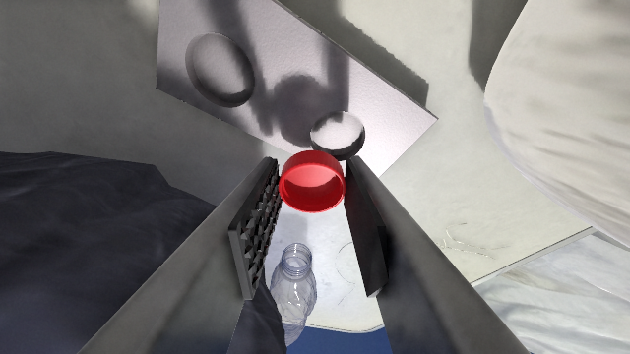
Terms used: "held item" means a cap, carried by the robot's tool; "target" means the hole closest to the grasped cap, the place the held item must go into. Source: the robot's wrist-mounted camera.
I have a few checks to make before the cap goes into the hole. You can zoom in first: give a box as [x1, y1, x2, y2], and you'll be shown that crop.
[240, 50, 420, 230]
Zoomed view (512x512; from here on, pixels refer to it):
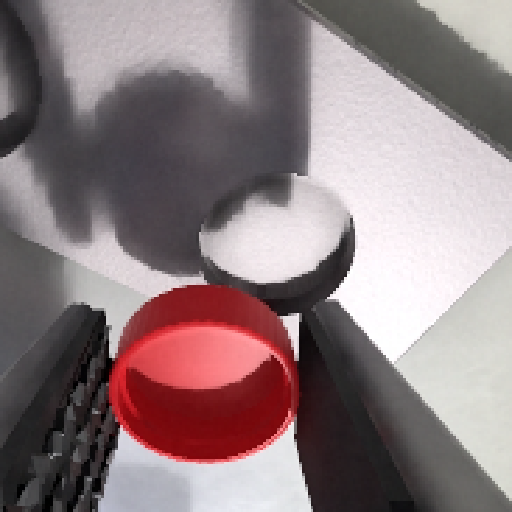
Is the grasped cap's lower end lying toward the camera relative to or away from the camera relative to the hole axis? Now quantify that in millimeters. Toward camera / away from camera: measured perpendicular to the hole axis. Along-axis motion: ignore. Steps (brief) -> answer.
Leading end at [205, 356], hole at [276, 251]
Gap along the axis ≈ 23.3 mm
Pushed straight in, it lands at [209, 288]
Its miss has a component of 33.3 px away from the camera
Scale that way ≈ 4.36 px/mm
Offset = 33.3 / 4.36 = 7.6 mm
Final answer: 7.6 mm away
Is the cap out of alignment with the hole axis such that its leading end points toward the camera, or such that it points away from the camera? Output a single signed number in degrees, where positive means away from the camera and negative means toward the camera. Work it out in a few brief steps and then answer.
If it were straight, the cap would be seen about 38° from end-on
It's seen about 38° from end-on
Its back end leans 38 - 38 = 0°
Final answer: 0
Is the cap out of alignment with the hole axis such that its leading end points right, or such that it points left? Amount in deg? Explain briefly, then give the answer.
Leading end at [205, 356]
10 mm back along its center line: [204, 394]
If it were straight, that would be at [203, 394]
The difference has a component of 0.9 px right
At about 6.2 px/mm, that's 0.9 / 6.2 = 0.1 mm
Its back end leans asin(0.1 / 10) = 1° that way, so its leading end points left
Final answer: 1 degree left
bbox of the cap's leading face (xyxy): [118, 280, 292, 419]
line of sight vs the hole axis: 28 degrees
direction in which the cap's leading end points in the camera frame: [0.01, -0.62, 0.79]
